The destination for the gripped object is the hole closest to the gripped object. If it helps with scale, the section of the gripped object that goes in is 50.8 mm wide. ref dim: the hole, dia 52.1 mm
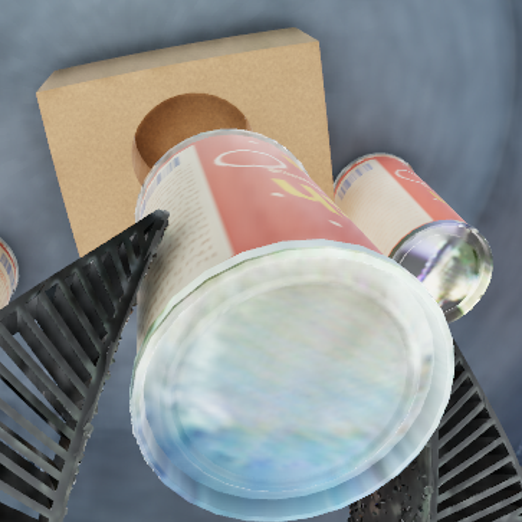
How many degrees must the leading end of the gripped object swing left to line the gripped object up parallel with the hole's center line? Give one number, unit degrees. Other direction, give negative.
-2

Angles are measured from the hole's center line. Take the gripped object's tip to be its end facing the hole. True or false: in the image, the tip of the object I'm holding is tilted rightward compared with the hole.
False

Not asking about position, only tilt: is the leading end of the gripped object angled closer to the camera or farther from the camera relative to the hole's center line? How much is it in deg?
Farther, 5°

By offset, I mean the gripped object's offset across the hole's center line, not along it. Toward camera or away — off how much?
9.4 mm toward the camera.

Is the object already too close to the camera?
Yes
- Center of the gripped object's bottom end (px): (227,219)
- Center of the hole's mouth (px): (194,154)
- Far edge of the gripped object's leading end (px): (244,299)
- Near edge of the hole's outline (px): (181,94)
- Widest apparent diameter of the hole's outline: 126 px
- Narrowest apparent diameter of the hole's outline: 118 px
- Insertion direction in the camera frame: [-0.14, -0.44, 0.89]
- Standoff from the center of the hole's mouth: 89.0 mm
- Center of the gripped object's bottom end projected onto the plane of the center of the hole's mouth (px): (204,129)
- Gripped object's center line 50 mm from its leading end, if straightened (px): (252,318)
